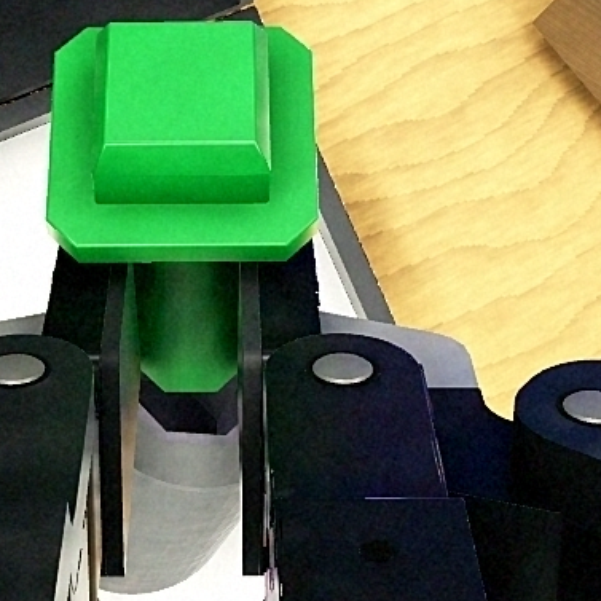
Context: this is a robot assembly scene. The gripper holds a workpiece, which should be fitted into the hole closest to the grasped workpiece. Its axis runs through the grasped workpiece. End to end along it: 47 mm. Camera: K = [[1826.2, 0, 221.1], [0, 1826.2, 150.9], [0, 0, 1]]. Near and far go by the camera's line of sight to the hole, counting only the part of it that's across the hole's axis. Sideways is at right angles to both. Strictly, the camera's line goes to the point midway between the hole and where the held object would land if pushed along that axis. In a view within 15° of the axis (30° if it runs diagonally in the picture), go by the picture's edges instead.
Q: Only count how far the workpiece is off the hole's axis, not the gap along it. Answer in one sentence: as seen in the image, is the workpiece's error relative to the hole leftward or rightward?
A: Its error is leftward.
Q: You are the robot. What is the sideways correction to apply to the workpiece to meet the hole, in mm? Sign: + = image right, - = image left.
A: +1.9 mm
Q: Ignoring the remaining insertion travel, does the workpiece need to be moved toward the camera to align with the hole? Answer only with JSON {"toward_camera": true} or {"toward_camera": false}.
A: {"toward_camera": false}
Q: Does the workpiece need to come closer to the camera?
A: No.
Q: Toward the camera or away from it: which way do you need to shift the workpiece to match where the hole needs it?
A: Away
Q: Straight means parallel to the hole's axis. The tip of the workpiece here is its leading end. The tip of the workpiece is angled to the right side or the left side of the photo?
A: It is angled to the right side.
